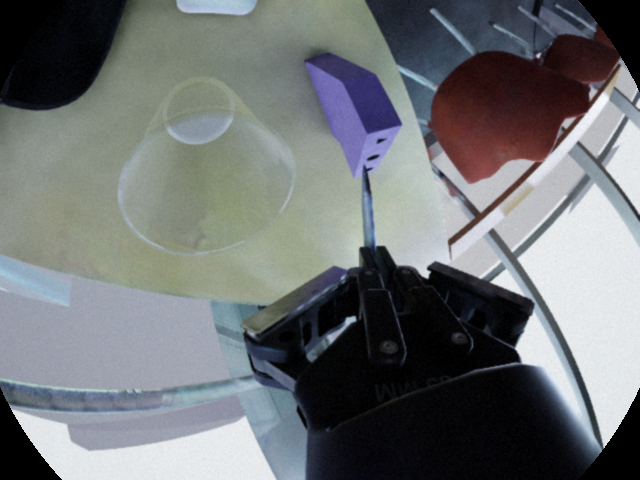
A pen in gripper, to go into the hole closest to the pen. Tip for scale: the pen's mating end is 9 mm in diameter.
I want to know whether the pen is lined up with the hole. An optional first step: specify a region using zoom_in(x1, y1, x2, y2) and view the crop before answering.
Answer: zoom_in(300, 120, 400, 220)
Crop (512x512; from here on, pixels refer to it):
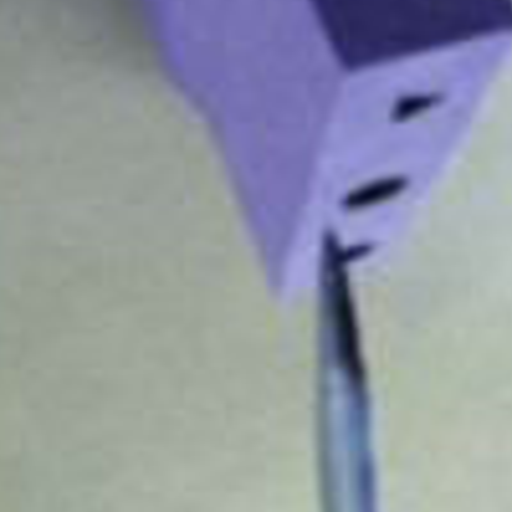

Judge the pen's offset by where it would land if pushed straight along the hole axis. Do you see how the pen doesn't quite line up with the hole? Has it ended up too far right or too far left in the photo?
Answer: It's ended up too far left.

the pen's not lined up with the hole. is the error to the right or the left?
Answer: to the left

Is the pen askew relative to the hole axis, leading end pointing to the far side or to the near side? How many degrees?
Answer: far side, 17°

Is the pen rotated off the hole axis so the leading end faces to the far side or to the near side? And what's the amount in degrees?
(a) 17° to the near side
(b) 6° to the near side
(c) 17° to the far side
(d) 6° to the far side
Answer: c

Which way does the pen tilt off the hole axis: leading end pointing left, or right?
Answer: right

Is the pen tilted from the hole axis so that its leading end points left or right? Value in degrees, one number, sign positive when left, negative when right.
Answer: -14

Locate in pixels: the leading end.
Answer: [327, 225]

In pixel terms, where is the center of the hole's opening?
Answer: [375, 193]

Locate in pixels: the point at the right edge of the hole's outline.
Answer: [408, 180]

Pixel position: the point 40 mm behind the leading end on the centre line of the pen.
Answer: [347, 464]

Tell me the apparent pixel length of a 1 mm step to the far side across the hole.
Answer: 1.6

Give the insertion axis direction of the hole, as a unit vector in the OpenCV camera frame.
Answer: [-0.33, -0.94, 0.02]

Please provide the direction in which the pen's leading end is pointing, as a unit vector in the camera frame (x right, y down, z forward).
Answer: [-0.01, -0.98, 0.21]

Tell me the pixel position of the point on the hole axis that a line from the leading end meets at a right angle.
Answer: [381, 208]

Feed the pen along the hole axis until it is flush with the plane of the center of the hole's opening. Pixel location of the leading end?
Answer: [321, 209]
